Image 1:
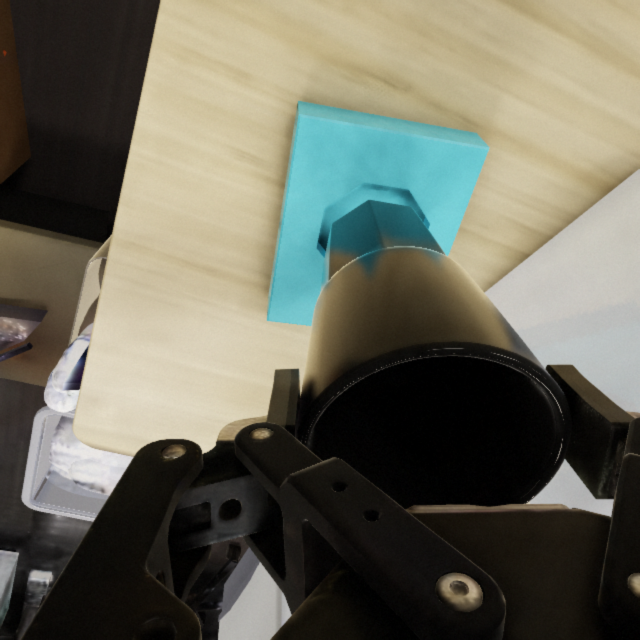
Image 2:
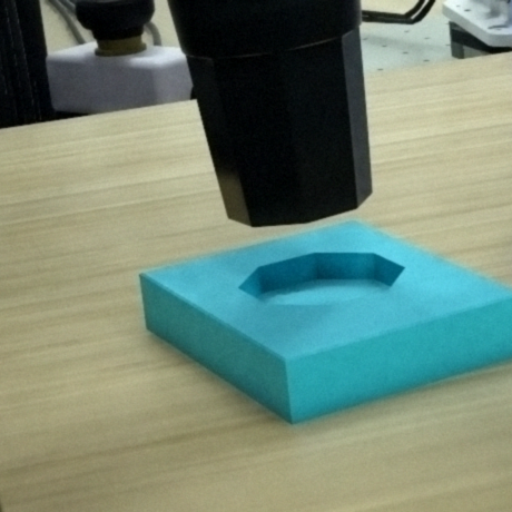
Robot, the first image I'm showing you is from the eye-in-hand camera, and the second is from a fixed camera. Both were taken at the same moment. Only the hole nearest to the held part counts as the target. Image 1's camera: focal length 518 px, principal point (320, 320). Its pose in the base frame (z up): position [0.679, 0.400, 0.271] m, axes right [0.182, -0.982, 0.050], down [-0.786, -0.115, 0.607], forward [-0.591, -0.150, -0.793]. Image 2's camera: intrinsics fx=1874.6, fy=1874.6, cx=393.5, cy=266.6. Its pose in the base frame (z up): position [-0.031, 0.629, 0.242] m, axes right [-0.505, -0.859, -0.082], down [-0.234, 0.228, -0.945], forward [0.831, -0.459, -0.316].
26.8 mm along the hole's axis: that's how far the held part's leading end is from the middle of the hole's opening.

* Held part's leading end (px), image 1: (377, 250)
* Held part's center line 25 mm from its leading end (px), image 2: (289, 140)
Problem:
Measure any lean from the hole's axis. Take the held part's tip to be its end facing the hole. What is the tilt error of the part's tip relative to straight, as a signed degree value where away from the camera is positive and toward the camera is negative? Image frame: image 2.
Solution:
-2°
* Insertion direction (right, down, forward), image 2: [0.08, 0.95, 0.32]
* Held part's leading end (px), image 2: (300, 206)
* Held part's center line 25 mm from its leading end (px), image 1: (383, 275)
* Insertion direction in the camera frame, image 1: [-0.05, -0.61, 0.79]
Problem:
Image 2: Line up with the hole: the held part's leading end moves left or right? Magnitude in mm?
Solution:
5.2 mm right
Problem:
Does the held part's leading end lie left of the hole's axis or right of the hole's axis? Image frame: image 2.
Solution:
Left
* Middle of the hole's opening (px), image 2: (322, 277)
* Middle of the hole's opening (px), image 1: (372, 236)
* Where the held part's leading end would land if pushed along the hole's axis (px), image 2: (307, 275)
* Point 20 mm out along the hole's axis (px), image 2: (316, 226)
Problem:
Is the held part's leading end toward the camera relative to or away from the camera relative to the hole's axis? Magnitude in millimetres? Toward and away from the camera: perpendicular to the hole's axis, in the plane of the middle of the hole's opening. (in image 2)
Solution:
4.2 mm away
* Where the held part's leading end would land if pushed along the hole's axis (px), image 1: (370, 225)
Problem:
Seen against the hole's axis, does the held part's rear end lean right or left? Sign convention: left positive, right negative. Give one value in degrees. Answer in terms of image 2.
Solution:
4
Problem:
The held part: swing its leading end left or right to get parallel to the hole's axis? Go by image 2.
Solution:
Left
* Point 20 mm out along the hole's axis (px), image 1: (377, 255)
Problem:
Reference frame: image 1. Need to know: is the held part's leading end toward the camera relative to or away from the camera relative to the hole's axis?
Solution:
Toward
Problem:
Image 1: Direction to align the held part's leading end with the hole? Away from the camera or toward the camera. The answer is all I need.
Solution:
Away
